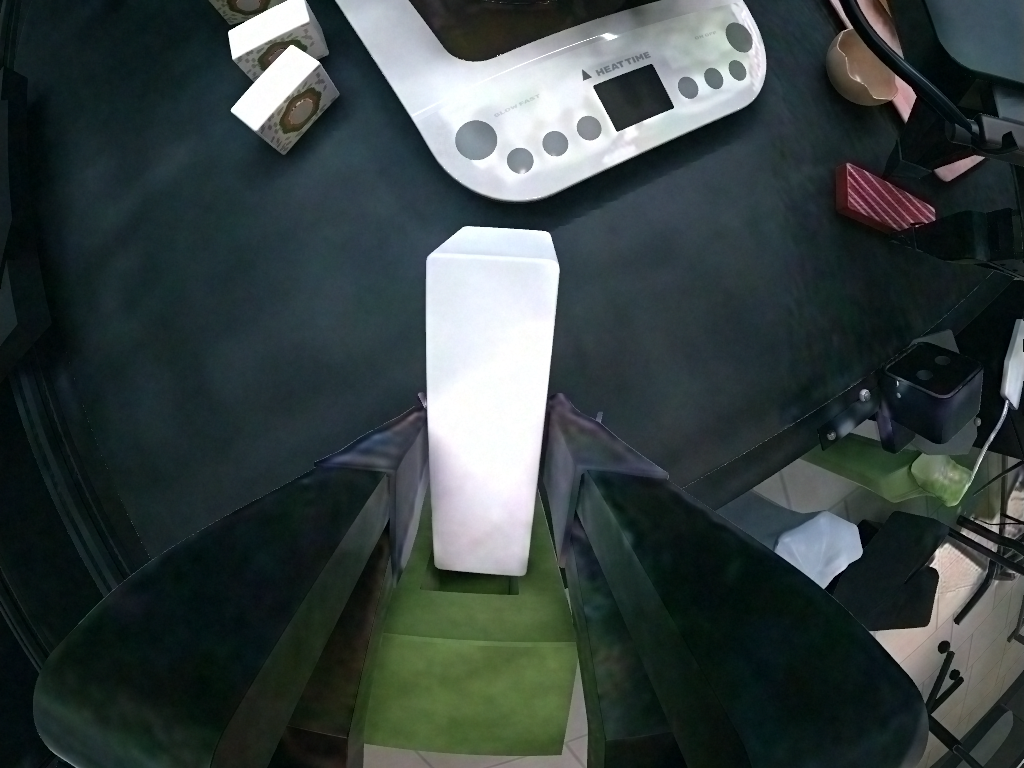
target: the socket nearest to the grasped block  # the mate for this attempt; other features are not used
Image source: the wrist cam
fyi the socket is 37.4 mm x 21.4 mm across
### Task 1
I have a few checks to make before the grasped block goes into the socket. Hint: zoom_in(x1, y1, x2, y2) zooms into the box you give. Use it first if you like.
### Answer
zoom_in(230, 0, 850, 620)
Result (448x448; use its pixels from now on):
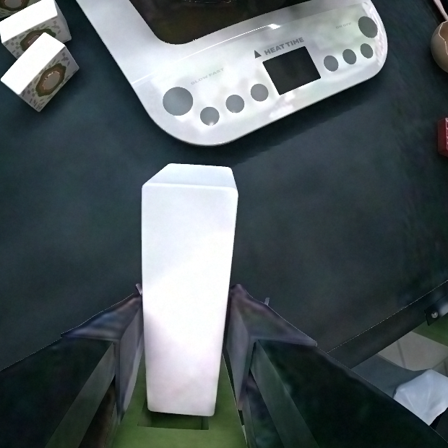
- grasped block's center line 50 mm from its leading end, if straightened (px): (192, 230)
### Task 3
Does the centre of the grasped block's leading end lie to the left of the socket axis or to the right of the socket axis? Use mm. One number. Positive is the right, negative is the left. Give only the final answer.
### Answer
3
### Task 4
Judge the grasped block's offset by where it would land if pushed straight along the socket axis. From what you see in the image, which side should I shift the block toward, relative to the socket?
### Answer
The left
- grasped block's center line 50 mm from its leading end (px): (191, 239)
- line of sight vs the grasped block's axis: 47 deg
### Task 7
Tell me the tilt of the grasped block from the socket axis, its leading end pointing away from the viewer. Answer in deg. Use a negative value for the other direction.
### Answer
20
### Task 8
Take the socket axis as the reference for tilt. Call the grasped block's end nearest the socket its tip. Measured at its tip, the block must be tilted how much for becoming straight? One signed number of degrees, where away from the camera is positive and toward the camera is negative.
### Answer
-20°
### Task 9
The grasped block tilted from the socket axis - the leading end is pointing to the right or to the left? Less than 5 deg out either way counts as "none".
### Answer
none
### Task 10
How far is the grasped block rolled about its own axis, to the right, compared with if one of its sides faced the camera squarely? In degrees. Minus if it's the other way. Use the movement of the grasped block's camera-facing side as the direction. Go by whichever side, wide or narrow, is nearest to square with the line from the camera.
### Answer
-3
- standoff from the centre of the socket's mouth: 8 mm
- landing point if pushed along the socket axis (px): (184, 397)
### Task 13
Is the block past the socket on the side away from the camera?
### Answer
Yes
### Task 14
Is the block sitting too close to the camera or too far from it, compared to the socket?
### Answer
Too far
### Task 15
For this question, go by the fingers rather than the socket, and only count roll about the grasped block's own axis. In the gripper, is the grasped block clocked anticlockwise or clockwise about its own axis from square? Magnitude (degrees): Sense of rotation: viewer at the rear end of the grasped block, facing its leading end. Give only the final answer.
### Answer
clockwise, 4 deg
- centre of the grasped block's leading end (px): (185, 376)
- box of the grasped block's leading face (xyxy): [147, 342, 215, 417]
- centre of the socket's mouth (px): (175, 401)
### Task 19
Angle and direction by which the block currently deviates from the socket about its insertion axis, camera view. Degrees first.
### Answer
3° clockwise
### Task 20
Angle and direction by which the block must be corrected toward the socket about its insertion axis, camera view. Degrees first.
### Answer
3° counterclockwise
